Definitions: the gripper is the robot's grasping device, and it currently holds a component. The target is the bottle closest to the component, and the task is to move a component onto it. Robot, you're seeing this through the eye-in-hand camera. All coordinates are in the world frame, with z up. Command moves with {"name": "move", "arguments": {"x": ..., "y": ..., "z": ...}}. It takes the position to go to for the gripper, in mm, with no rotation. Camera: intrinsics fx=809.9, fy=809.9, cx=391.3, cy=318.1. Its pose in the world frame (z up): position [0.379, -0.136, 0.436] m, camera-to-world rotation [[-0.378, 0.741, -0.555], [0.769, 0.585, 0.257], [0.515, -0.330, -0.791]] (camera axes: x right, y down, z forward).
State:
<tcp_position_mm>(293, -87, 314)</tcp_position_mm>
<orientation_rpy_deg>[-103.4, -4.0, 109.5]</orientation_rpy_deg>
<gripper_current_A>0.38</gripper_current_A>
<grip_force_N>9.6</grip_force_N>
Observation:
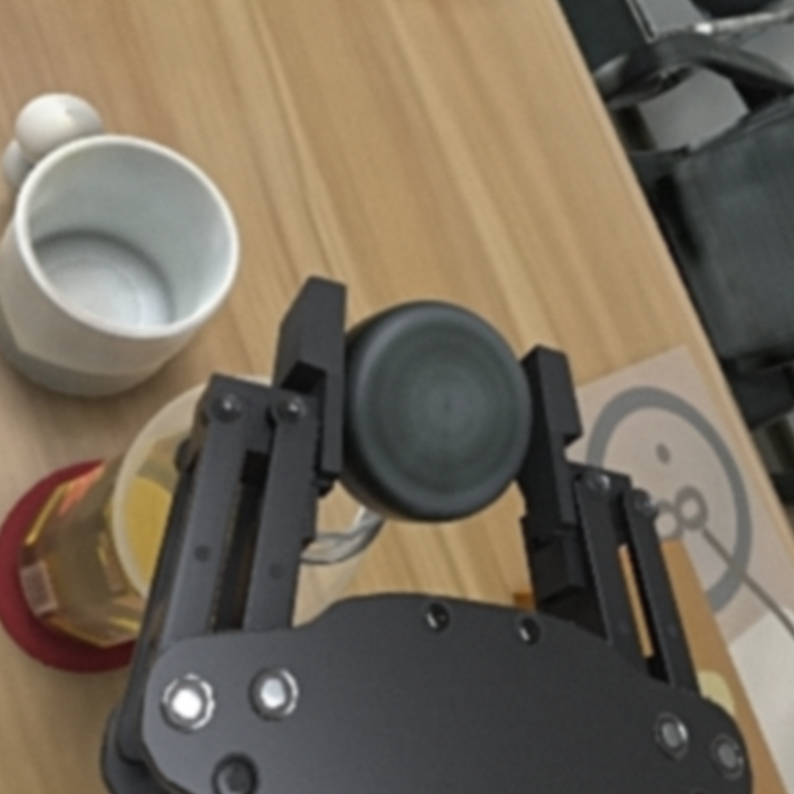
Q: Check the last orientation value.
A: [-103.4, -4.0, 109.5]
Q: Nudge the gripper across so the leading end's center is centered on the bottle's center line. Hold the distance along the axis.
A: {"name": "move", "arguments": {"x": 294, "y": -84, "z": 314}}
